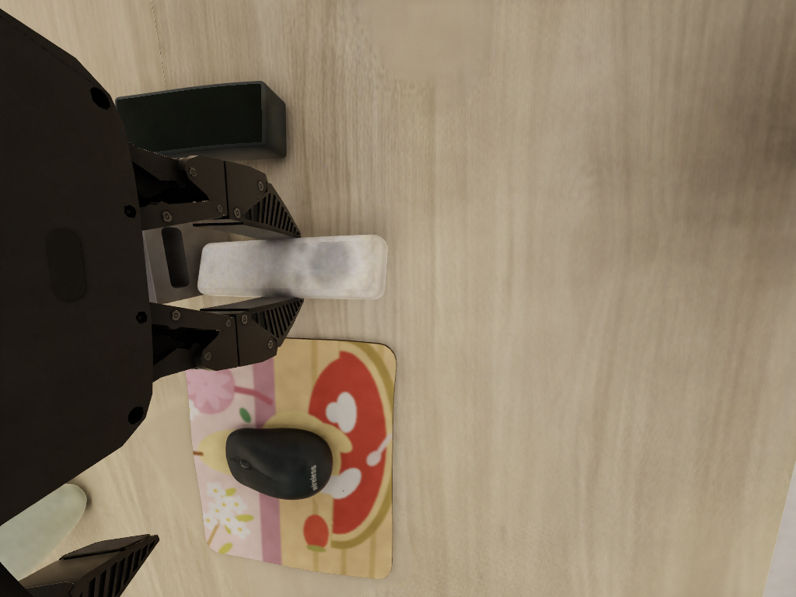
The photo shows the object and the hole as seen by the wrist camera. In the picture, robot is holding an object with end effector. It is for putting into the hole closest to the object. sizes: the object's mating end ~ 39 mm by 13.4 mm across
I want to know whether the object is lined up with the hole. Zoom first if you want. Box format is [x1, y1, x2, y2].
[130, 70, 480, 420]
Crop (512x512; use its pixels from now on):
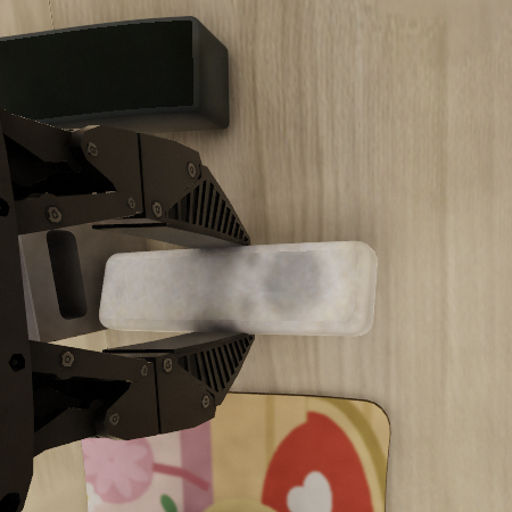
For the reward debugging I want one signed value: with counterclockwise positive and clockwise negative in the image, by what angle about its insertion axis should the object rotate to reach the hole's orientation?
19°
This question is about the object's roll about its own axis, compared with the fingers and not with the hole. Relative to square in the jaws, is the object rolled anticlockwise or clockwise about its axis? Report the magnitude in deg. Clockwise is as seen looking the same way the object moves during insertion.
clockwise, 14°
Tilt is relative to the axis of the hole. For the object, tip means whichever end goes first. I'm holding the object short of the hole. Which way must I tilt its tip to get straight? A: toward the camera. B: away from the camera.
A
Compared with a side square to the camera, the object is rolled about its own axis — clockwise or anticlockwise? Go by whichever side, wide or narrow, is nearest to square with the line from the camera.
clockwise
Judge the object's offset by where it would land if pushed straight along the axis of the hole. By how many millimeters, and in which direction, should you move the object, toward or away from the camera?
20.0 mm toward the camera
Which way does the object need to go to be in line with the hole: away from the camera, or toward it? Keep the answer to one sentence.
It needs to go toward the camera.
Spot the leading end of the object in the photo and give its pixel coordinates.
[110, 291]
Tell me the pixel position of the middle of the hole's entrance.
[67, 275]
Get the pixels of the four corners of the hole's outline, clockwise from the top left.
[44, 229], [74, 230], [88, 316], [60, 321]
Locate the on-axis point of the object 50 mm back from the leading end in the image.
[187, 290]
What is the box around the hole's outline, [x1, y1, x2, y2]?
[44, 229, 88, 321]
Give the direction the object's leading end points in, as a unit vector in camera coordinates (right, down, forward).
[-0.95, -0.02, 0.32]
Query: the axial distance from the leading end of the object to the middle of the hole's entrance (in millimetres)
4.2 mm
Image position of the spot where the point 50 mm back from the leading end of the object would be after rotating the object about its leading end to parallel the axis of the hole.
[201, 289]
